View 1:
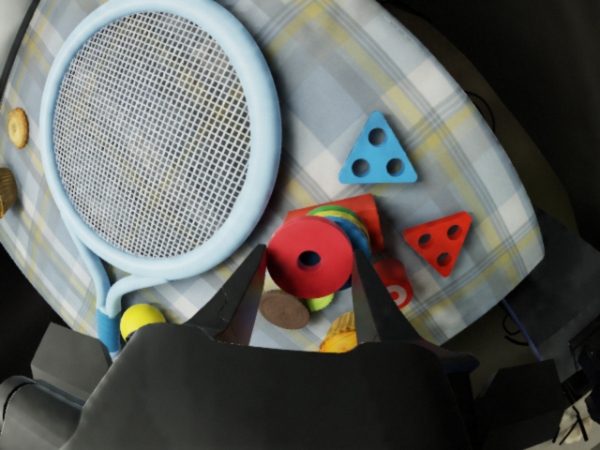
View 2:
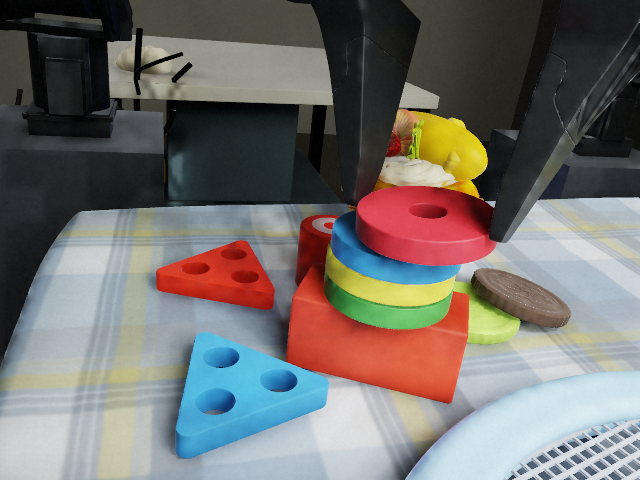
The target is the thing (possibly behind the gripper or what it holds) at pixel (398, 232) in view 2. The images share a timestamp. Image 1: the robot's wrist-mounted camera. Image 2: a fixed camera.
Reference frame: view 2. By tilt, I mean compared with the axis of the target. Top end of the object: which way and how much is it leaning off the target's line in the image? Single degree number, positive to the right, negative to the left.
-4°
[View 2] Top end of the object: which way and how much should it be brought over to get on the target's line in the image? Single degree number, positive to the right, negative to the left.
4°
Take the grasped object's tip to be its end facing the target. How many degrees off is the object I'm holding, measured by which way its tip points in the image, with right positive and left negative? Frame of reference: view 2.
4°
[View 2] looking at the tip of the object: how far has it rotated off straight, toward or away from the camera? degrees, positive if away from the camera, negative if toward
+3°
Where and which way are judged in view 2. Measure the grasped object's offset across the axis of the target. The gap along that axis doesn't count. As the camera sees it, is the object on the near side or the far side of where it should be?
the near side
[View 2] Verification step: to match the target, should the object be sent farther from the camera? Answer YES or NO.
YES
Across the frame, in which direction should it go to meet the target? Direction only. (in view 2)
left
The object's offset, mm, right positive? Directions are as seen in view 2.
8.3 mm
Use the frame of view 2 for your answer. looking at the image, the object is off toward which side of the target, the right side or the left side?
the right side
